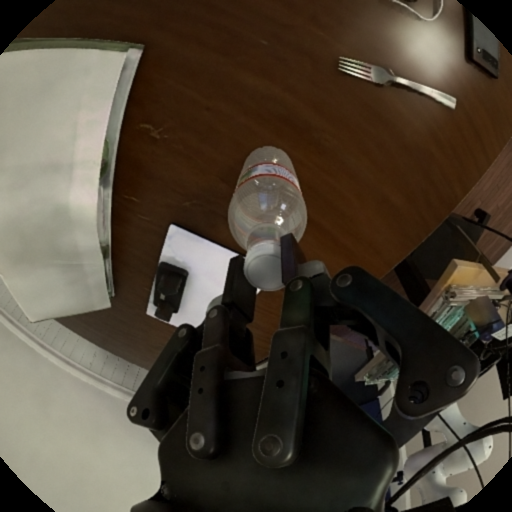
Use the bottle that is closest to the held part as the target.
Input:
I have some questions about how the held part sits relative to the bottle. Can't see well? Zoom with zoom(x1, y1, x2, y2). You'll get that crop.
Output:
zoom(230, 210, 330, 310)
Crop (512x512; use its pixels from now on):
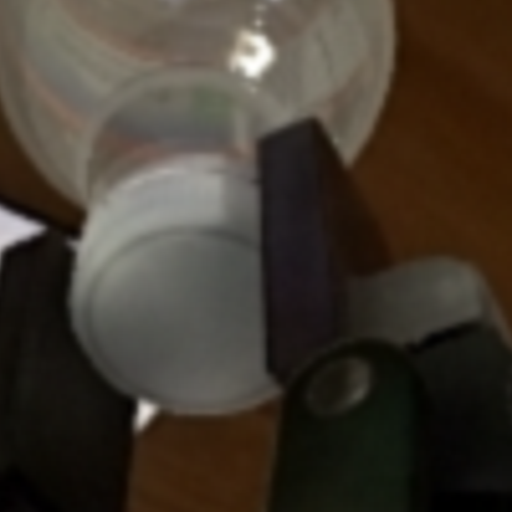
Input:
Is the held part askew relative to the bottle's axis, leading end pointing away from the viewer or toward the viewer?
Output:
Away
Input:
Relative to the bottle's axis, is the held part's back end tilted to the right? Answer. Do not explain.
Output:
No
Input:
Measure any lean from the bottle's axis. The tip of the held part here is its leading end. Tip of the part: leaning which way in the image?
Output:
Right
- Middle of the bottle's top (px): (187, 222)
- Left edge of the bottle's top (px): (85, 220)
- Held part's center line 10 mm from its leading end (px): (197, 313)
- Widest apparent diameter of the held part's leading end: 248 px
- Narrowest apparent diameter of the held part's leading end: 207 px
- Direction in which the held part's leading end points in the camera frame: [0.12, -0.53, 0.84]
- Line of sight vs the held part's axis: 34°
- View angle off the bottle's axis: 38°
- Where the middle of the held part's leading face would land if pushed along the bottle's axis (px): (203, 220)
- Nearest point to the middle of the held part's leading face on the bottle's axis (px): (186, 264)
